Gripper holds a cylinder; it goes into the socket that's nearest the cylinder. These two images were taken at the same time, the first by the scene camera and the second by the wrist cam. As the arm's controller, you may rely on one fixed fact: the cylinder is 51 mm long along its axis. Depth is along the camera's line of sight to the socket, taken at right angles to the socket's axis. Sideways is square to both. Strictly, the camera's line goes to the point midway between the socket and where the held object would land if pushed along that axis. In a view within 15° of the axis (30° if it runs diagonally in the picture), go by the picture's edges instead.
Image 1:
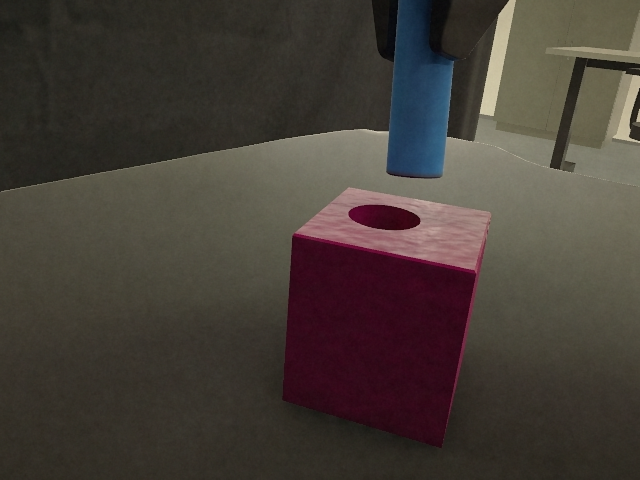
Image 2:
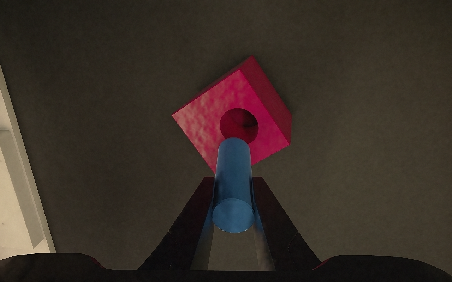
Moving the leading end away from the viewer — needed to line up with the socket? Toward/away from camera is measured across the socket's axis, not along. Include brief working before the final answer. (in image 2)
Image 2: leading end at (234, 151), socket at (238, 127)
Image 1: leading end at (414, 175), socket at (384, 216)
Let g be the gap along the axis, d the offset away from image 2's camera, and s the offset to the right in image 2
s ≈ 3.0 mm
In image 2 it looks 12.0 mm out along the axis: 0.37 g + 0.93 d - 0.02 s = 12.0
In image 1 it looks 12.5 mm out along the axis: 0.94 g + 0.11 d + 0.31 s = 12.5
Solving: g = 11.3 mm, d = 8.5 mm
=> No

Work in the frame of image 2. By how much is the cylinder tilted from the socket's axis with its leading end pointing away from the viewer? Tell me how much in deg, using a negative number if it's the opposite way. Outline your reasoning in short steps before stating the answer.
If it were straight, the cylinder would be seen about 26° from end-on
It's seen about 28° from end-on
Its rear end leans 28 - 26 = 2° away from the viewer, so its leading end points toward the viewer
=> -2

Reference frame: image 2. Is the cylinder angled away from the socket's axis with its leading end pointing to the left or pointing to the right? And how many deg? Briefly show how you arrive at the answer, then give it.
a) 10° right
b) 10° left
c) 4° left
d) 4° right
Leading end at (234, 151)
50 mm back along its center line: (232, 215)
If it were straight, that would be at (210, 204)
The difference has a component of 24.7 px to the right
At about 2.71 px/mm, that's 24.7 / 2.71 = 9.1 mm
Its rear end leans asin(9.1 / 50) = 10° that way, so its leading end points to the left
=> b

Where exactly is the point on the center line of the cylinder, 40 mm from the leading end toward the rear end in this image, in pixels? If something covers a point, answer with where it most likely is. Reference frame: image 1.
(426, 26)

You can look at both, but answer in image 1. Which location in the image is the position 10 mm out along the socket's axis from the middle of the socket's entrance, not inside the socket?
(388, 182)

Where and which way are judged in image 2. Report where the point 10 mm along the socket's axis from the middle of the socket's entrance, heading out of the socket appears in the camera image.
(235, 133)

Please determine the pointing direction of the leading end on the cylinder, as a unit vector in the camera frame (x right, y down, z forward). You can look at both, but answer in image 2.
[0.03, -0.45, 0.89]

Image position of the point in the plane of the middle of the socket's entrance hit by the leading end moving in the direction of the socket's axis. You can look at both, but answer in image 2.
(237, 143)

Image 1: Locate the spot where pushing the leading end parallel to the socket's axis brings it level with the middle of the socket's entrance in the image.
(409, 213)

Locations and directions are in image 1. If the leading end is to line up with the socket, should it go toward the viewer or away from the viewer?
Toward
